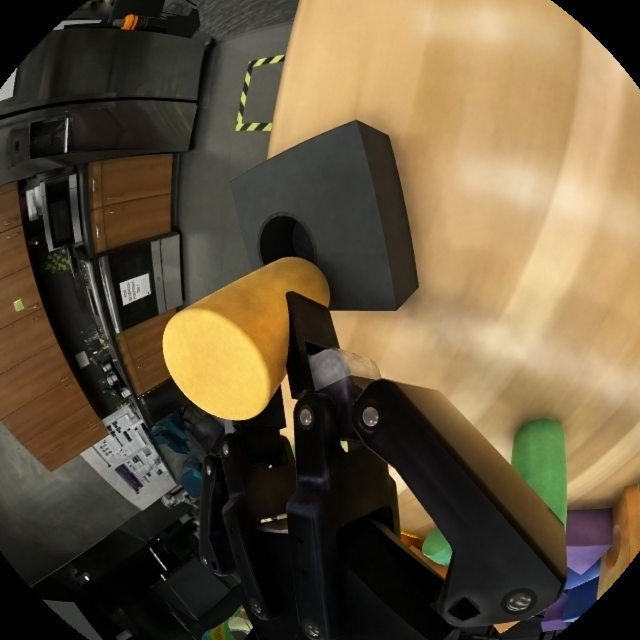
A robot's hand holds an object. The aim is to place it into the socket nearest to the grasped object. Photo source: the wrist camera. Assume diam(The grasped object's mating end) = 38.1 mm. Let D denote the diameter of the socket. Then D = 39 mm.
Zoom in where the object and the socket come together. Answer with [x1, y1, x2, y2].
[40, 150, 410, 520]
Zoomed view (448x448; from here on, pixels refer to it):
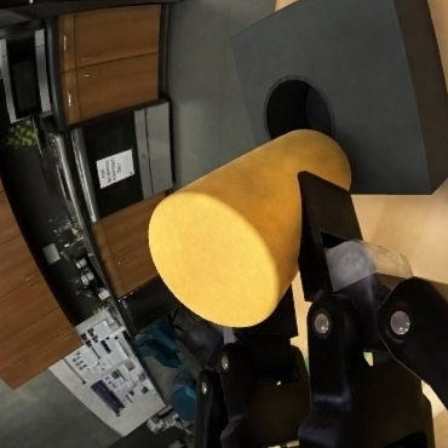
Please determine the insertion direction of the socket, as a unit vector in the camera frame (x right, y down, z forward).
[0.57, -0.39, 0.72]
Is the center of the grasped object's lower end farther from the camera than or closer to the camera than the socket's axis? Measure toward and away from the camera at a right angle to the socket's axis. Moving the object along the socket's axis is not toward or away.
Closer
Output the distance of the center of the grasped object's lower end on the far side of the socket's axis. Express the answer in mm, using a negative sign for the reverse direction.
-3.5
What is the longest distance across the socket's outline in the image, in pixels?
86 px
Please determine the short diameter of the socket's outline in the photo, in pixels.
63 px
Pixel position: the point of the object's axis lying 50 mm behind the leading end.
[252, 224]
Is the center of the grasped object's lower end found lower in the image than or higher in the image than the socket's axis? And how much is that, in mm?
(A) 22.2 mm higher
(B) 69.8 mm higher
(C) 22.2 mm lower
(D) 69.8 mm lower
C
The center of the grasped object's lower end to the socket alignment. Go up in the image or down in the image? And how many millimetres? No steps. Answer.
Up, 22.2 mm
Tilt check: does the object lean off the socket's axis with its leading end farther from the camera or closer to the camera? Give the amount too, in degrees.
Farther, 21°
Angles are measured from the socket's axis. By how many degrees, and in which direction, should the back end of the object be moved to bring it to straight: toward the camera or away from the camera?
21°, away from the camera
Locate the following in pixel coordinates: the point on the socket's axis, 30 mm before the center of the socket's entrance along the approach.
[243, 139]
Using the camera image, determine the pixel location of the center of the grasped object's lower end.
[307, 173]
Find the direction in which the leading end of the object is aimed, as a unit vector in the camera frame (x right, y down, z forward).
[0.24, -0.38, 0.89]
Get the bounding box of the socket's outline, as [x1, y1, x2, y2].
[266, 79, 331, 164]
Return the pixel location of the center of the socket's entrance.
[296, 122]
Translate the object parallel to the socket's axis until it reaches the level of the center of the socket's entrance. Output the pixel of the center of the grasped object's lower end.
[319, 167]
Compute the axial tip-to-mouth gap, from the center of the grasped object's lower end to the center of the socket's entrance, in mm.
8.2 mm
